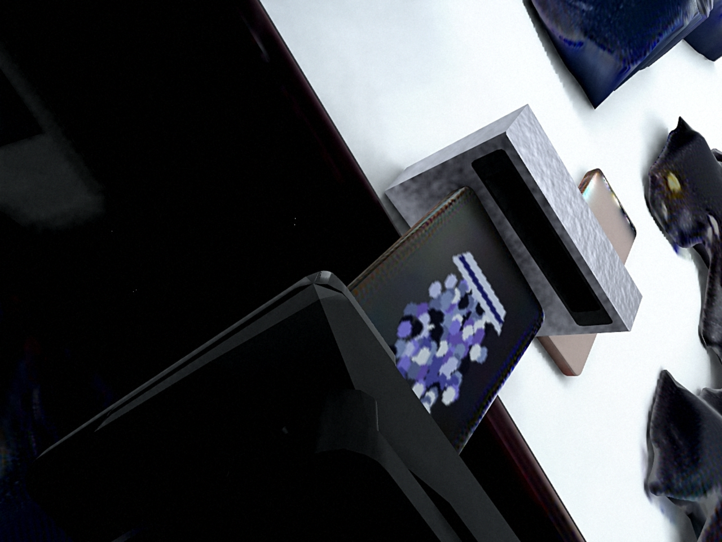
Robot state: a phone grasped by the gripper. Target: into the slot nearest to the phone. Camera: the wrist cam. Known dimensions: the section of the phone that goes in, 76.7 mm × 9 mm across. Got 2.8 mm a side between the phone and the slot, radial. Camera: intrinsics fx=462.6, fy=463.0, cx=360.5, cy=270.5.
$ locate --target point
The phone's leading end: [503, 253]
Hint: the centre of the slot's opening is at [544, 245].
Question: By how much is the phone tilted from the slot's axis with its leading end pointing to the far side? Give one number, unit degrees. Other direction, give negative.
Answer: 4.0

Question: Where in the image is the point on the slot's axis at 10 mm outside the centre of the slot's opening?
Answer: [536, 259]

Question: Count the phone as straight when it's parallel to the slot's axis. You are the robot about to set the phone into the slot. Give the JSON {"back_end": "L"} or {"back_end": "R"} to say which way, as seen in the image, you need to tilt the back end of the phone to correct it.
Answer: {"back_end": "R"}

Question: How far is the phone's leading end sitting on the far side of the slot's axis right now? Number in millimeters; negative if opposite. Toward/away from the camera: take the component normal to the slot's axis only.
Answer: 9

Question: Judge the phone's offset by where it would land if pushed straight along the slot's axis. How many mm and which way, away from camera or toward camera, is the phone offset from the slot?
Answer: 9 mm away from the camera.

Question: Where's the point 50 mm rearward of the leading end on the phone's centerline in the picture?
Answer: [448, 318]

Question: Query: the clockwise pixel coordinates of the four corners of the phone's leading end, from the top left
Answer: [457, 190], [472, 184], [547, 313], [530, 314]

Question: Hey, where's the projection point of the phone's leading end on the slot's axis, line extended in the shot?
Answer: [538, 255]
